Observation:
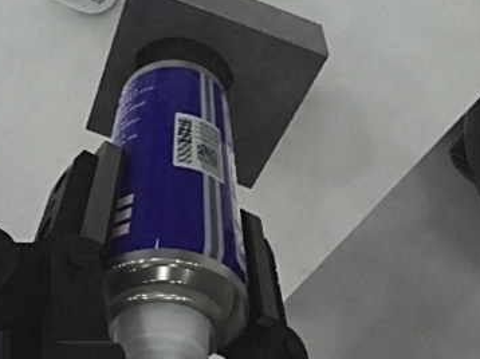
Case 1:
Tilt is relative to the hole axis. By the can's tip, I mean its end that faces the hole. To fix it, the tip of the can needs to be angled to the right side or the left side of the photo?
It needs to be angled to the right side.

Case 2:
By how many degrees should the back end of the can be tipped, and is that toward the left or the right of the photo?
8°, toward the left.

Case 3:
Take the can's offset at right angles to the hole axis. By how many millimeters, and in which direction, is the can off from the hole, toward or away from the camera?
2.2 mm toward the camera

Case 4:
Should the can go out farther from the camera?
Yes

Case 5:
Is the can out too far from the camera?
No
